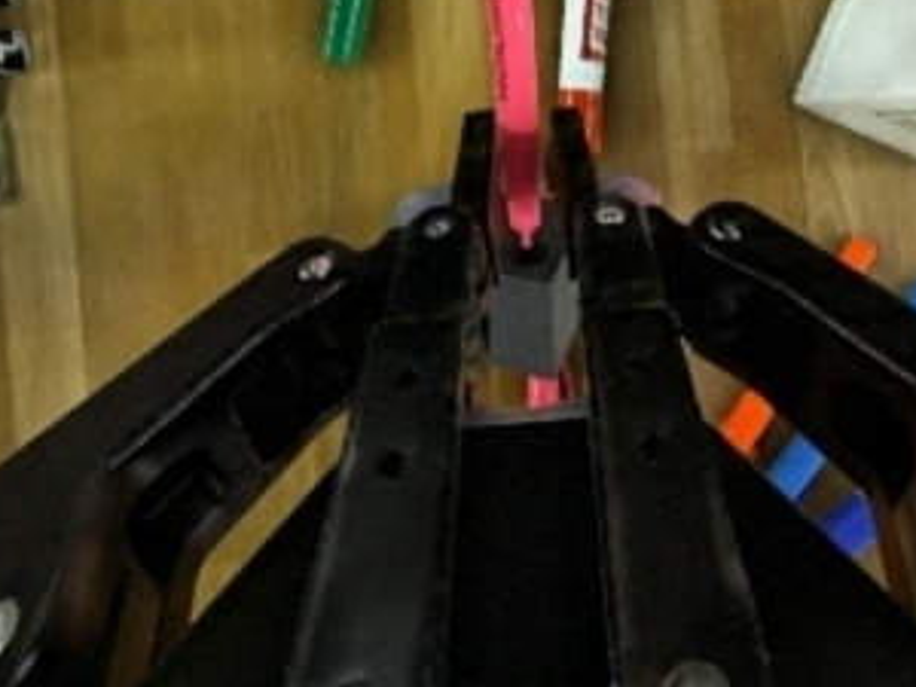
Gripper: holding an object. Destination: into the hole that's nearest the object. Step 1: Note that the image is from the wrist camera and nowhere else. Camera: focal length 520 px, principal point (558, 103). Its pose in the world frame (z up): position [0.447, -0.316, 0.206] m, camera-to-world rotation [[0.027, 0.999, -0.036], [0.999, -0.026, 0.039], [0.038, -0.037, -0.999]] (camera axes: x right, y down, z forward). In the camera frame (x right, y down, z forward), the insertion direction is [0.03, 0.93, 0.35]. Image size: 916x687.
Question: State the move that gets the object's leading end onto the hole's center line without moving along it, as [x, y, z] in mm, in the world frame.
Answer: [0.0, -0.3, 0.0]

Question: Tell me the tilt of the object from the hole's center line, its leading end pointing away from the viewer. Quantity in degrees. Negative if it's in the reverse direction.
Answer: +9

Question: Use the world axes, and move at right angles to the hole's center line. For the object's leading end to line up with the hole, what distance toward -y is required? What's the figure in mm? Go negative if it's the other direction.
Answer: +0.3

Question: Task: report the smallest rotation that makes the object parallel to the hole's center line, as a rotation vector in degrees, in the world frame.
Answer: [0, -9, 0]
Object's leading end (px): (527, 246)
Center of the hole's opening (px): (526, 252)
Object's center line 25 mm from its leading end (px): (521, 174)
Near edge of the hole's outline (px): (527, 266)
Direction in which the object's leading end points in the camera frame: [0.02, 0.87, 0.49]
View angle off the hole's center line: 54°
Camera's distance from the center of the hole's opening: 15.1 cm
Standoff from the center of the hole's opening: 1.7 mm
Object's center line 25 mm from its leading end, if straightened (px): (521, 166)
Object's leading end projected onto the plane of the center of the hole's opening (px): (527, 252)
